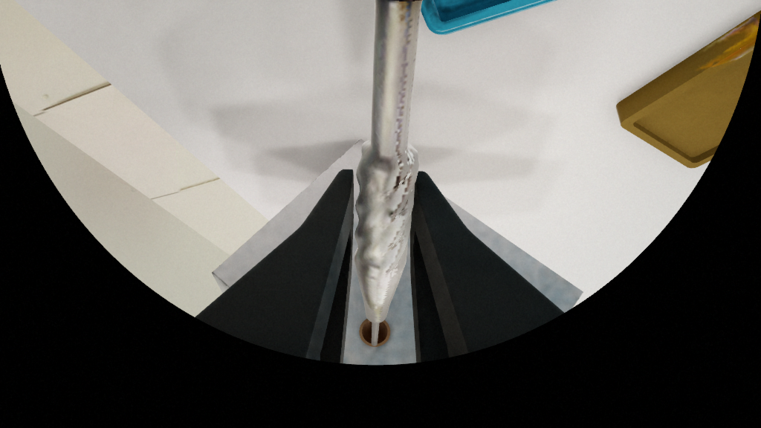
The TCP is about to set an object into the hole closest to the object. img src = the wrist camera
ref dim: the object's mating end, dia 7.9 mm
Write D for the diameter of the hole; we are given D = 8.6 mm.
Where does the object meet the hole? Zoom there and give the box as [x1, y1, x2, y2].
[330, 300, 430, 400]
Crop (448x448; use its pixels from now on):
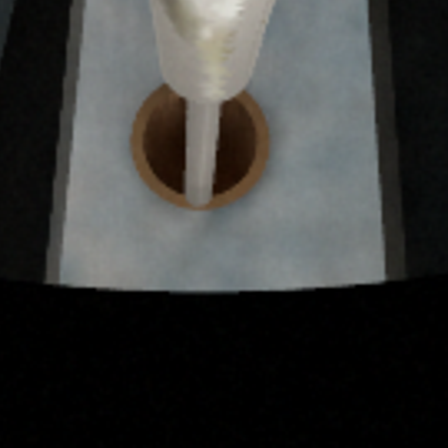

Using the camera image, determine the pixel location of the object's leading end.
[198, 194]

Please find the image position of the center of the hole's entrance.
[200, 141]

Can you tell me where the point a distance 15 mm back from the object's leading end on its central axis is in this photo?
[205, 85]

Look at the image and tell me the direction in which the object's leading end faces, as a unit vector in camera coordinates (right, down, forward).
[-0.04, 0.67, 0.74]

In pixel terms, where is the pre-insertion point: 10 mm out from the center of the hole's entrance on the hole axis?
[203, 94]

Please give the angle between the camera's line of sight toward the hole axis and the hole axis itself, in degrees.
19.2 degrees

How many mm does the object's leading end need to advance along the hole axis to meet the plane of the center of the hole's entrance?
2.2 mm

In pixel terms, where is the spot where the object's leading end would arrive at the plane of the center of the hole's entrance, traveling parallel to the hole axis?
[197, 203]

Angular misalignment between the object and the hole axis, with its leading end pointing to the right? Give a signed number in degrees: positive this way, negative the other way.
0.1

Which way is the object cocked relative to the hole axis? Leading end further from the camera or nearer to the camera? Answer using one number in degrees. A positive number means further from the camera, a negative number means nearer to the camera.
-10.9

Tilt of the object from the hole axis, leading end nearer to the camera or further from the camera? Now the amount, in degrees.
nearer, 10.9 degrees

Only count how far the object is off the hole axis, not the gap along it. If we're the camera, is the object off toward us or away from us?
toward us
